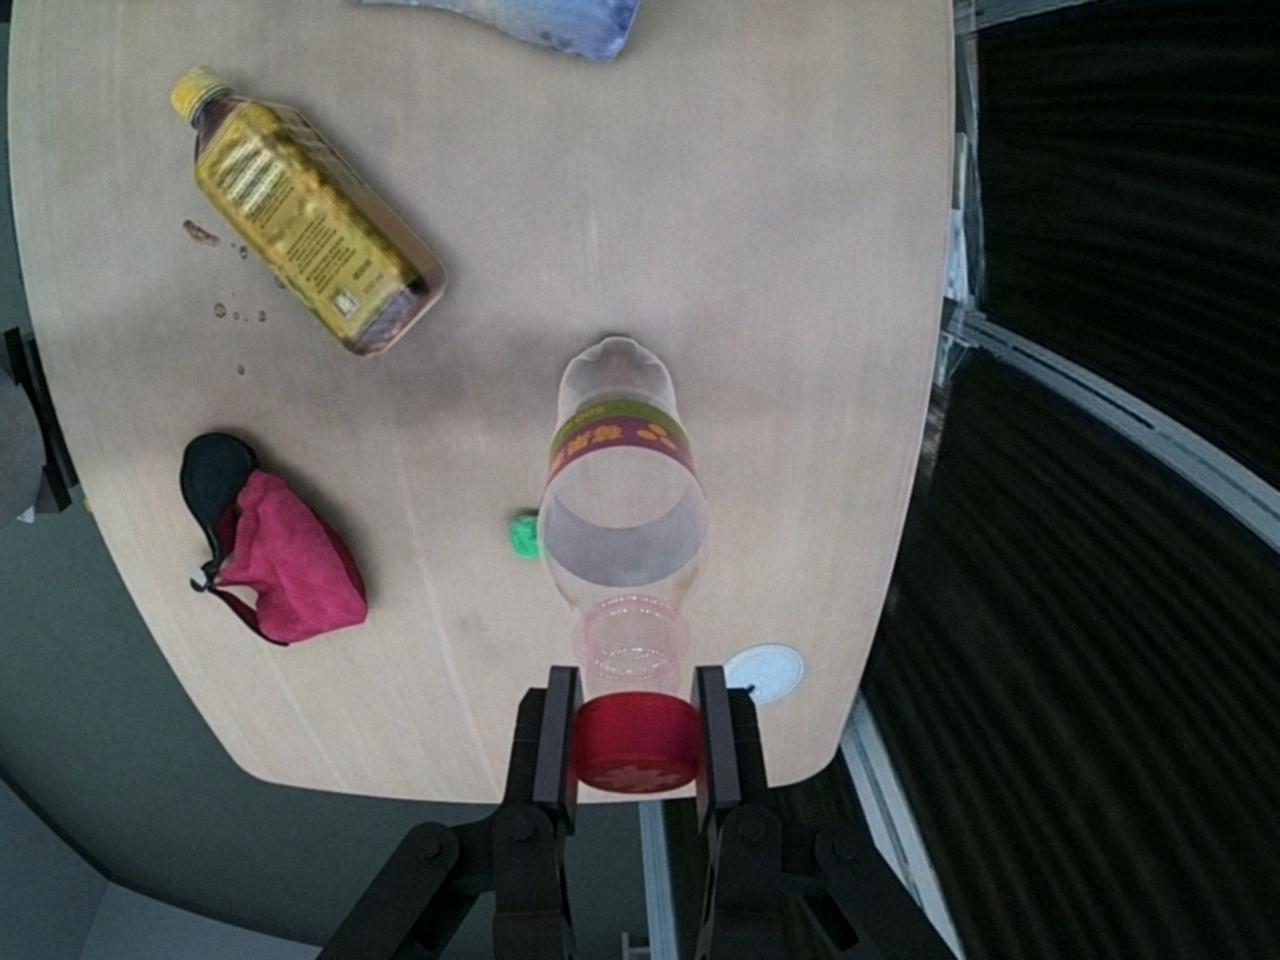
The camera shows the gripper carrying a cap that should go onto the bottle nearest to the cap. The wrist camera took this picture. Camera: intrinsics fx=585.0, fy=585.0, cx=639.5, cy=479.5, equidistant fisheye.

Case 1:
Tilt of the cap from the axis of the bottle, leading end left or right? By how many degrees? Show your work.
Leading end at (636, 717)
10 mm back along its center line: (636, 754)
If it were straight, that would be at (639, 749)
The difference has a component of 3.0 px left
At about 4.3 px/mm, that's 3.0 / 4.3 = 0.7 mm
Its back end leans asin(0.7 / 10) = 4° that way, so its leading end points right
So: right, 4 deg

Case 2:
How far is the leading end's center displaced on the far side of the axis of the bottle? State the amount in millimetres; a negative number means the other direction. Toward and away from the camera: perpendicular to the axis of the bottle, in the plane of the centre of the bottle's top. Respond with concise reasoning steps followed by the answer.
Leading end at (636, 717), bottle at (633, 682)
Gap along the axis ≈ 11.4 mm
Pushed straight on, it lands at (634, 683)
Its miss has a component of 0.7 px farther from the camera
Scale that way ≈ 2.56 px/mm
Offset = 0.7 / 2.56 = 0.3 mm
So: 0.3

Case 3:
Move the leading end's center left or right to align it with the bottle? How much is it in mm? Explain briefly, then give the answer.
Leading end at (636, 717), bottle at (633, 682)
Gap along the axis ≈ 11.4 mm
Pushed straight on, it lands at (634, 683)
Its miss has a component of 0.4 px right
Scale that way ≈ 3.89 px/mm
Offset = 0.4 / 3.89 = 0.1 mm
So: left, 0.1 mm

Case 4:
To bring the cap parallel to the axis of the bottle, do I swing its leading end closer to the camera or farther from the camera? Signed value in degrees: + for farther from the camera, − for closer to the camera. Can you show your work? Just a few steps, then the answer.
Leading end at (636, 717)
10 mm back along its center line: (636, 754)
If it were straight, that would be at (639, 749)
The difference has a component of 6.1 px farther from the camera
At about 2.4 px/mm, that's 6.1 / 2.4 = 2.5 mm
Its back end leans asin(2.5 / 10) = 14° that way, so its leading end points closer to the camera
So: 14
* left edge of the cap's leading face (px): (576, 716)
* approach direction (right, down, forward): [-0.06, -0.47, 0.88]
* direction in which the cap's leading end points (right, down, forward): [0.00, -0.68, 0.73]
